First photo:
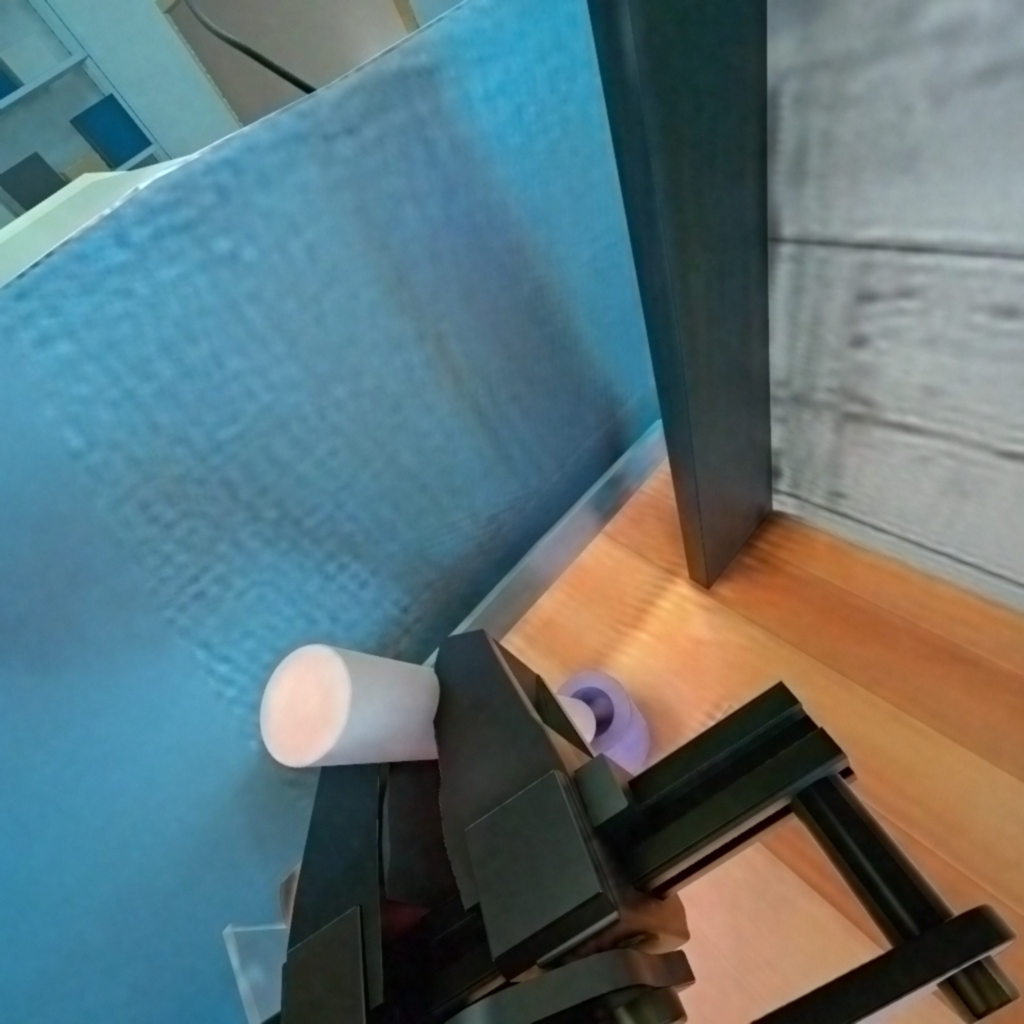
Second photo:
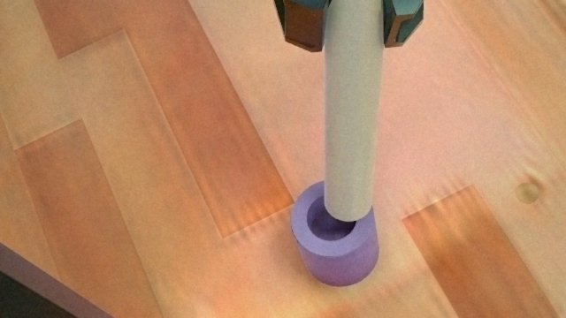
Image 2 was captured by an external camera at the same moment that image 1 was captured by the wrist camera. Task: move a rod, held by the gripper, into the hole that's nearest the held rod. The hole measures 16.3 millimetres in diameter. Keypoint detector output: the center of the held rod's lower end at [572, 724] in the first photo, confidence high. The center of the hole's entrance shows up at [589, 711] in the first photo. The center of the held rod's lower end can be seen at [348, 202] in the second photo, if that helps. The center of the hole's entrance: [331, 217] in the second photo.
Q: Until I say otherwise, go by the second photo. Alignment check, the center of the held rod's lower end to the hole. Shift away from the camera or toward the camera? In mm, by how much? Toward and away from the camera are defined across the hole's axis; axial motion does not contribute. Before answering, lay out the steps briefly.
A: The second photo: bottom at [348, 202], hole at [331, 217]
The first photo: bottom at [572, 724], hole at [589, 711]
Let g be the gap along the axis, d the offset away from the second photo's camera, and s the offset to the right in the second photo
s ≈ 6.2 mm
In the second photo it looks 3.1 mm out along the axis: 0.39 g + 0.92 d - 0.03 s = 3.1
In the first photo it looks 0.8 mm out along the axis: 0.38 g - 0.92 d + 0.13 s = 0.8
Solving: g = 4.3 mm, d = 1.8 mm
=> 1.8 mm toward
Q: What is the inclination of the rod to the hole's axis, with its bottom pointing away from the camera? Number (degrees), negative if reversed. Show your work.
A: Bottom at [348, 202]
50 mm back along its center line: [352, 95]
If it were straight, that would be at [332, 129]
The difference has a component of 31.6 px away from the camera
At about 3.23 px/mm, that's 31.6 / 3.23 = 9.8 mm
Its rear end leans asin(9.8 / 50) = 11° that way, so its bottom points toward the camera
=> -11
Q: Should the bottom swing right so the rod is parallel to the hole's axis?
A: Yes
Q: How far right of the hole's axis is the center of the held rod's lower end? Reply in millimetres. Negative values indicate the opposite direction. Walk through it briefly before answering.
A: Bottom at [348, 202], hole at [331, 217]
Gap along the axis ≈ 4.3 mm
Pushed straight in, it lands at [349, 207]
Its miss has a component of 19.2 px right
Scale that way ≈ 3.11 px/mm
Offset = 19.2 / 3.11 = 6.2 mm
=> 6.2
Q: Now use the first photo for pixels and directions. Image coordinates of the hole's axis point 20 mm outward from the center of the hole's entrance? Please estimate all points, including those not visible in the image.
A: [571, 691]
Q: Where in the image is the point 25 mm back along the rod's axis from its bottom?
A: [545, 721]
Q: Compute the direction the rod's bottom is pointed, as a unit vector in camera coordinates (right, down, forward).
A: [0.40, 0.36, 0.84]
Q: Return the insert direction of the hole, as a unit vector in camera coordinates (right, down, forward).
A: [0.37, 0.58, 0.73]
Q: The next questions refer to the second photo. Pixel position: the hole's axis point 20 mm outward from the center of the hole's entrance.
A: [325, 192]
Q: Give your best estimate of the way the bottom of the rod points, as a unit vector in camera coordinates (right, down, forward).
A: [0.04, 0.63, 0.78]
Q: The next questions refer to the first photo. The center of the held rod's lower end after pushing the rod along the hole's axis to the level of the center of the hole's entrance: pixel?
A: [576, 727]
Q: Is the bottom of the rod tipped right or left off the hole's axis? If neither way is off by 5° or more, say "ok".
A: ok
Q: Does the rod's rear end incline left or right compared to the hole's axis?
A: Left
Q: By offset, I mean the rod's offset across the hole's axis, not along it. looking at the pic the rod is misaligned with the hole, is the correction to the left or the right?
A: to the right
